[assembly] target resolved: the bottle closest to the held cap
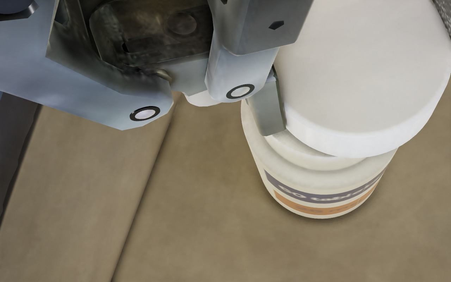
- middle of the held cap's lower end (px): (351, 75)
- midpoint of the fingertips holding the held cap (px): (350, 71)
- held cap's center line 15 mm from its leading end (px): (354, 52)
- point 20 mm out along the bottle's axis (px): (326, 57)
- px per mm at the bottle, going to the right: 3.7
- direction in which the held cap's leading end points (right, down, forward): [0.15, 0.28, 0.95]
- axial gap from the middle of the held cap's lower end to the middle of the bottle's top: 4.3 mm
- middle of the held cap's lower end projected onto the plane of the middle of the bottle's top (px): (350, 81)
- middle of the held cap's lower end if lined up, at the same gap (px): (324, 79)

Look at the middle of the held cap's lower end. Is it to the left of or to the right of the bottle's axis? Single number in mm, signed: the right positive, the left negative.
+6.9

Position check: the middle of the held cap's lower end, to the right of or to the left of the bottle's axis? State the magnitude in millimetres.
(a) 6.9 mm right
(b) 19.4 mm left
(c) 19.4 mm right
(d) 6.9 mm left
a

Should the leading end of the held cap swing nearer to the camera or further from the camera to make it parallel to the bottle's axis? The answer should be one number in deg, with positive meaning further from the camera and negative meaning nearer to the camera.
+1.4

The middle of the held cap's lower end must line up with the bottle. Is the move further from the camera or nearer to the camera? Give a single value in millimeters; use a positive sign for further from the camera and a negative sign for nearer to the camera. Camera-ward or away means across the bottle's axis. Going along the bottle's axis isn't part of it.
-1.8
